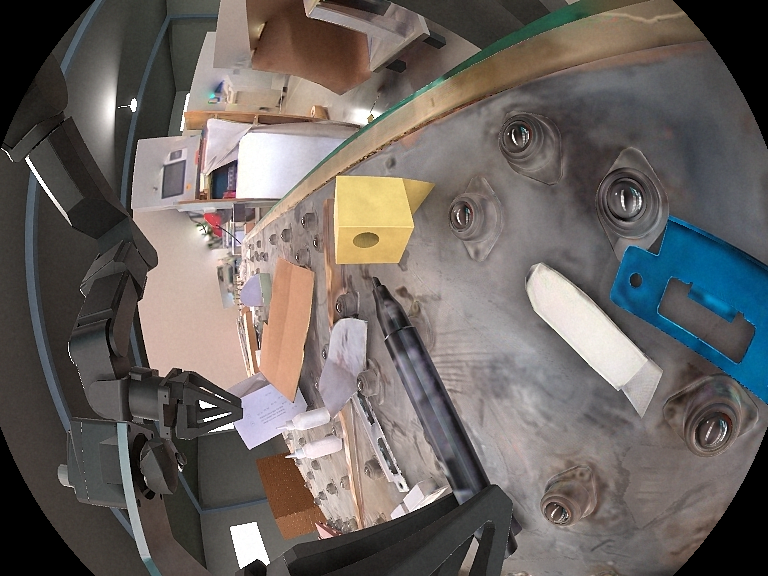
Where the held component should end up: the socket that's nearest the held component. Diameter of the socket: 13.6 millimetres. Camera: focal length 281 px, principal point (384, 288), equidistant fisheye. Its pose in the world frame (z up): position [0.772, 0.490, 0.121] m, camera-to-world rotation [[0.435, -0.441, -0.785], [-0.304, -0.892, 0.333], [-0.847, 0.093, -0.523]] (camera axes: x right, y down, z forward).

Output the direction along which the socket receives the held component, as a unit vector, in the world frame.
[0.00, 0.98, -0.20]
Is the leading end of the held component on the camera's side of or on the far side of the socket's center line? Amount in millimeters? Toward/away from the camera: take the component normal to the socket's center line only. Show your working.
Leading end at (373, 277), socket at (366, 240)
Gap along the axis ≈ 22.9 mm
Pushed straight in, it lands at (368, 237)
Its miss has a component of 2.2 px towards the camera
Scale that way ≈ 1.14 px/mm
Offset = 2.2 / 1.14 = 1.9 mm
=> 1.9 mm to the camera's side
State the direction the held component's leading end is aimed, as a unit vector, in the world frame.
[-0.13, 0.99, 0.03]
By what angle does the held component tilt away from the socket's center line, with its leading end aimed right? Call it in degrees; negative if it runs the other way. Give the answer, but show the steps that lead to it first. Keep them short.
Leading end at (373, 277)
50 mm back along its center line: (419, 376)
If it were straight, that would be at (387, 385)
The difference has a component of 32.5 px right
At about 2.45 px/mm, that's 32.5 / 2.45 = 13.3 mm
Its rear end leans asin(13.3 / 50) = 15° that way, so its leading end points left
=> -15
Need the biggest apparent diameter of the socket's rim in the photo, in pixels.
26
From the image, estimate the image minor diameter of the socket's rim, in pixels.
15
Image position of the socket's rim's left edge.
(352, 242)
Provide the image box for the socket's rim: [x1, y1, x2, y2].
[352, 232, 379, 247]
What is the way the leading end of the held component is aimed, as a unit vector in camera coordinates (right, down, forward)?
[-0.39, -0.82, 0.42]
